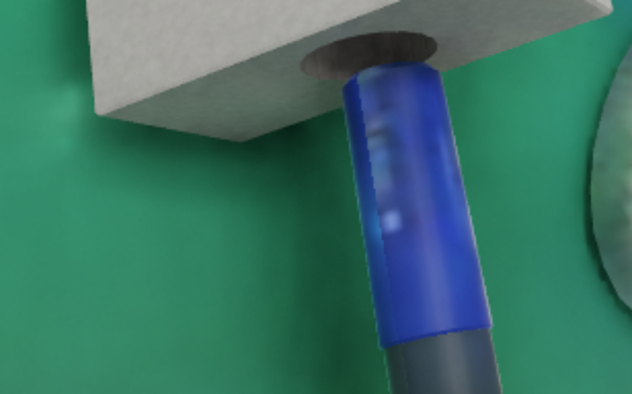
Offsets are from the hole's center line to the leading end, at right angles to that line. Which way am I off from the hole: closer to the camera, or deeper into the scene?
Deeper into the scene.
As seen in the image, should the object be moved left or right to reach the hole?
Left
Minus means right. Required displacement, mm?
2.8 mm
